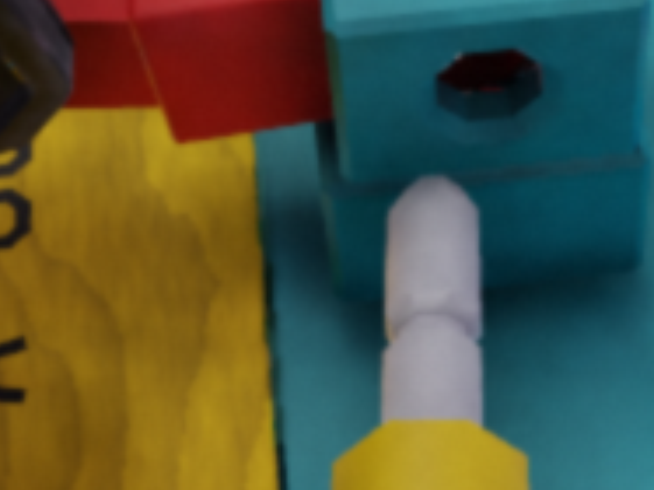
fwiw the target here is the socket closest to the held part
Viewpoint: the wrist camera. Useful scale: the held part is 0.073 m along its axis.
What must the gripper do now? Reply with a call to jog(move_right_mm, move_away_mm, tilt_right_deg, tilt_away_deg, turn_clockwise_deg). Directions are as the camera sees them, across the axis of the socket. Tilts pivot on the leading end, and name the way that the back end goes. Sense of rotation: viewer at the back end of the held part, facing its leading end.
jog(6.3, -8.5, 4, 13, 0)
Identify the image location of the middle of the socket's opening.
(491, 96)
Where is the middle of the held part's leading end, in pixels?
(434, 195)
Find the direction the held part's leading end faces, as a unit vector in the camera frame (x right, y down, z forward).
[-0.01, -0.66, 0.75]
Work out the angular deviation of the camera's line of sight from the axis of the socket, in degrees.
50.7
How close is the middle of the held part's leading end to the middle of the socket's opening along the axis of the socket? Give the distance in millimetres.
3.7 mm
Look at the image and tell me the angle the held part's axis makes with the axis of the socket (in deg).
13.6
